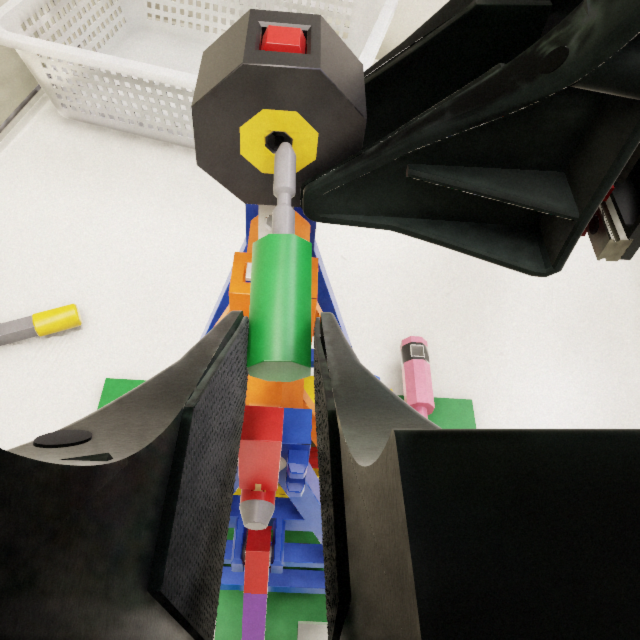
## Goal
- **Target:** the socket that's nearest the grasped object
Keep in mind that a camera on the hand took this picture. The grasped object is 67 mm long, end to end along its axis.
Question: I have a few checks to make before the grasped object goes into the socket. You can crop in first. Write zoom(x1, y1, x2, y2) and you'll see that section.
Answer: zoom(220, 110, 380, 270)
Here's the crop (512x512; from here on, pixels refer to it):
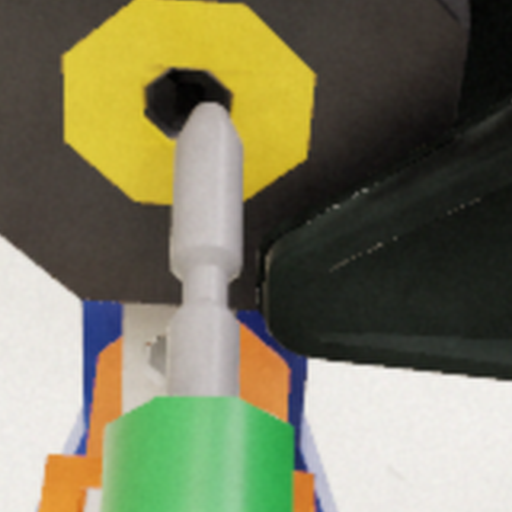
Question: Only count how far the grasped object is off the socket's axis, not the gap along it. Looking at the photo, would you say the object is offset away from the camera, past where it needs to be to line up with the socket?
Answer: No
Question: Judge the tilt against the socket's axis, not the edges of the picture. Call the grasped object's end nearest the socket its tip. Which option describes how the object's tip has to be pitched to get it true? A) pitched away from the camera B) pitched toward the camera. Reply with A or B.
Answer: A
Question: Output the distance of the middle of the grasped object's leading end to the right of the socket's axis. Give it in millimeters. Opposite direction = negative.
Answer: 1.9
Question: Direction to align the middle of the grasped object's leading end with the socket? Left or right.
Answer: left
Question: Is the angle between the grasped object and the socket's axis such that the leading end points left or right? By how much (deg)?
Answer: left, 1°
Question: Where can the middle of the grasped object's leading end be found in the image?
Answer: (210, 111)
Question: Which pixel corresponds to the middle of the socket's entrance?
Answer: (188, 107)
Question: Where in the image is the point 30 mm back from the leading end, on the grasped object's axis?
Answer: (201, 407)
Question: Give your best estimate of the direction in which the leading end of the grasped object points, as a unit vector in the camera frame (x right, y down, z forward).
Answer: [0.00, -0.92, 0.40]
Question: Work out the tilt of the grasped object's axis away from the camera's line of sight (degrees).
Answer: 51°
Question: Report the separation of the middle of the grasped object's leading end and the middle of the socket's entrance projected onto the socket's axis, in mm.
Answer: 3.2 mm
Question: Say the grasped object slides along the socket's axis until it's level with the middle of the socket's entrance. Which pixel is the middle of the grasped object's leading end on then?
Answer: (211, 88)
